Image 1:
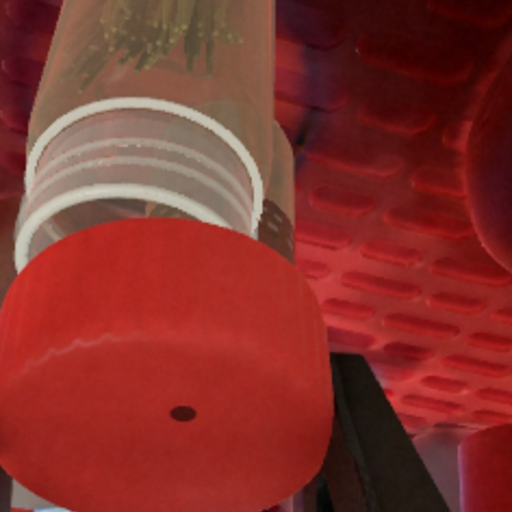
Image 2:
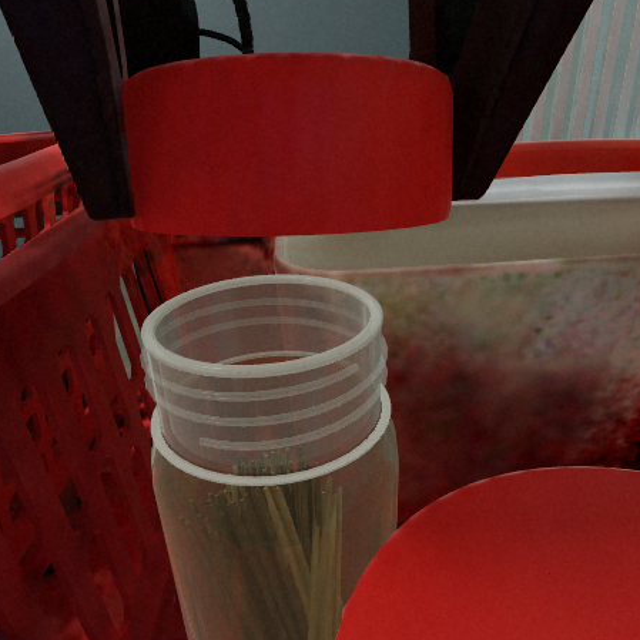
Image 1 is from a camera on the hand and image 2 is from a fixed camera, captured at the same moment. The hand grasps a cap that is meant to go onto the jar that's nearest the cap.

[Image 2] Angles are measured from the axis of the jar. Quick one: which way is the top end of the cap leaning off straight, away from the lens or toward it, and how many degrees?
Away from the lens, 8°

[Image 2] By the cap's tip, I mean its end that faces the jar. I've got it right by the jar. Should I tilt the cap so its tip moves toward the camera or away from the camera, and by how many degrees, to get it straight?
Tip away from the camera, 8°

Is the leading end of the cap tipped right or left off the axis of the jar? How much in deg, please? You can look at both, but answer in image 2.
left, 2°

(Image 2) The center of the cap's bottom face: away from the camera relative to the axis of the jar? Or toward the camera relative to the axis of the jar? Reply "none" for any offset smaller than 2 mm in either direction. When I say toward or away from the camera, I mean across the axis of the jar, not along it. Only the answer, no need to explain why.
away

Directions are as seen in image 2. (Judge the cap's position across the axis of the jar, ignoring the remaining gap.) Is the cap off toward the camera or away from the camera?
away from the camera

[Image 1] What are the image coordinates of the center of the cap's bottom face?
[161, 345]

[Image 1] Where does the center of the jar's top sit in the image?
[131, 278]

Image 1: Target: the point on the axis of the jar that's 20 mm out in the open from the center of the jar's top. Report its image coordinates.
[114, 396]

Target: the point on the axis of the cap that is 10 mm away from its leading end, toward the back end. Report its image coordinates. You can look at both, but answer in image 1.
[158, 405]

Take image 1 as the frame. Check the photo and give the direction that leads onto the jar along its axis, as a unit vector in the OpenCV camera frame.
[0.10, -0.85, 0.52]

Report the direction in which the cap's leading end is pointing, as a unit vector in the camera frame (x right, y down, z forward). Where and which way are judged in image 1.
[0.04, -0.78, 0.63]

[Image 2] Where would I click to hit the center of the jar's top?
[262, 311]

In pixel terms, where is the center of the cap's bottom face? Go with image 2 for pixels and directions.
[291, 217]

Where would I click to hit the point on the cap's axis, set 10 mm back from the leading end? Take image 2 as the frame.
[288, 140]

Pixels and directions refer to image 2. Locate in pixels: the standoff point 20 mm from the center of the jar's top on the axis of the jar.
[249, 167]

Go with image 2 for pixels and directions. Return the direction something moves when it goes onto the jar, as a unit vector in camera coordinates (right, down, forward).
[0.05, 0.89, 0.44]

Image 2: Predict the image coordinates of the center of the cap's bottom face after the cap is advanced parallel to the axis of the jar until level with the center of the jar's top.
[296, 302]

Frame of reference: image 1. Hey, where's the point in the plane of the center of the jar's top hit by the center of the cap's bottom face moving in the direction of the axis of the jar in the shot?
[169, 273]

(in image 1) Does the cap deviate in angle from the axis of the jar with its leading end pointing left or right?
left

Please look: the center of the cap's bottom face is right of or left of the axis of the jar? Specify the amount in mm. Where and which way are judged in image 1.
right, 5.2 mm

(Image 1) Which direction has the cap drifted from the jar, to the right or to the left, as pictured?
It has drifted to the right.

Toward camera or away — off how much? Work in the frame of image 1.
2.3 mm toward the camera.

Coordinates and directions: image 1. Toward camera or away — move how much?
2.3 mm away from the camera.
